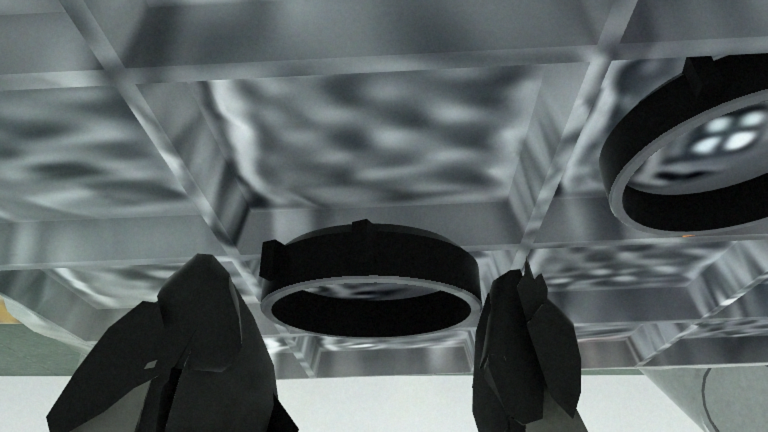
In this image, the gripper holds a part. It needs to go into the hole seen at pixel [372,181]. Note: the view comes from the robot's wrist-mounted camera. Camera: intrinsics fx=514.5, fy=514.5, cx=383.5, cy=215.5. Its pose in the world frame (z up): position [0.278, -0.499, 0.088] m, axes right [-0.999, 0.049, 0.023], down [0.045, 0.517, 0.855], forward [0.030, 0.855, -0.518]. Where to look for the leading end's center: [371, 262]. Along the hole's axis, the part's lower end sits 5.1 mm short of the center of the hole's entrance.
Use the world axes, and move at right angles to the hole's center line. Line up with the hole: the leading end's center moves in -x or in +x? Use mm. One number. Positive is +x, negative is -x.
-2
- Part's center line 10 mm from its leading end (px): [371, 305]
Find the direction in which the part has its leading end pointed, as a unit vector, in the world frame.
[-0.02, -0.09, -1.00]
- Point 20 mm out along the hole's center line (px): [373, 278]
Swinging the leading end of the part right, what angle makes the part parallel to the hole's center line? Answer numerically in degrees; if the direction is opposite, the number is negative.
-1
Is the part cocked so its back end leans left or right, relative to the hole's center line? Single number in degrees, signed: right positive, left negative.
-1
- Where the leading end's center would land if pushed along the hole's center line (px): [371, 242]
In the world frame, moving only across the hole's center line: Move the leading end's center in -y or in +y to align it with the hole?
-y
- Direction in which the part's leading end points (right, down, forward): [0.00, -0.90, 0.44]
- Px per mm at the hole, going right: 5.3
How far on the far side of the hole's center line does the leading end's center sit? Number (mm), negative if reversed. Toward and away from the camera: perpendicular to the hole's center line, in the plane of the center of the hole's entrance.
+24
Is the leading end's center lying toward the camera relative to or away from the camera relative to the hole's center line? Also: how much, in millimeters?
24 mm away
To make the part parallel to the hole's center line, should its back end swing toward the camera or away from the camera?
Toward
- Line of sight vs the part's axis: 69°
